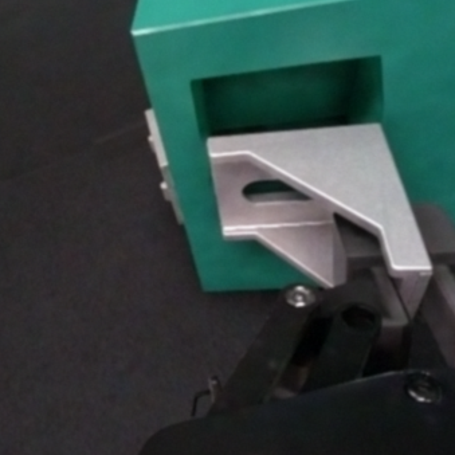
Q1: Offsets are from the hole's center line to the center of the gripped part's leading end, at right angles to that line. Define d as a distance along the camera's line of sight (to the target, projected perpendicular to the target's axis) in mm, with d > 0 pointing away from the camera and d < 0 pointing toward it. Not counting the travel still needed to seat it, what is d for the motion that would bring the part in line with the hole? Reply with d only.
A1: -14
